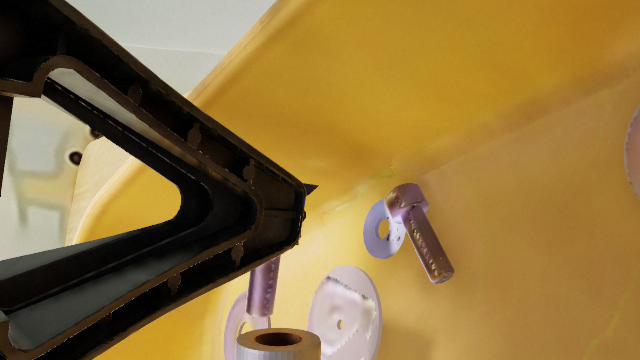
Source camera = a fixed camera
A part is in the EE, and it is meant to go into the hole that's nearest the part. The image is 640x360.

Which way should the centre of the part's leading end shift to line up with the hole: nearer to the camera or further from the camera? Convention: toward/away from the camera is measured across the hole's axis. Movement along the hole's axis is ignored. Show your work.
Leading end at [258, 314], hole at [278, 339]
Gap along the axis ≈ 7.2 mm
Pushed straight in, it lands at [258, 346]
Its miss has a component of 7.5 px nearer to the camera
Scale that way ≈ 1.31 px/mm
Offset = 7.5 / 1.31 = 5.7 mm
Answer: further
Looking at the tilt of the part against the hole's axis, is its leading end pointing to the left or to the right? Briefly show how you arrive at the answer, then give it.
Leading end at [258, 314]
10 mm back along its center line: [264, 269]
If it were straight, that would be at [259, 268]
The difference has a component of 5.4 px to the right
At about 4.61 px/mm, that's 5.4 / 4.61 = 1.2 mm
Its back end leans asin(1.2 / 10) = 7° that way, so its leading end points to the left
Answer: left
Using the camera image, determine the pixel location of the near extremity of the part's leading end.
[258, 318]
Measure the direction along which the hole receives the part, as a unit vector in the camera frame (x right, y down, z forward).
[-0.01, 1.00, 0.03]
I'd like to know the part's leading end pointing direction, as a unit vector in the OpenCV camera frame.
[-0.13, 0.99, 0.06]
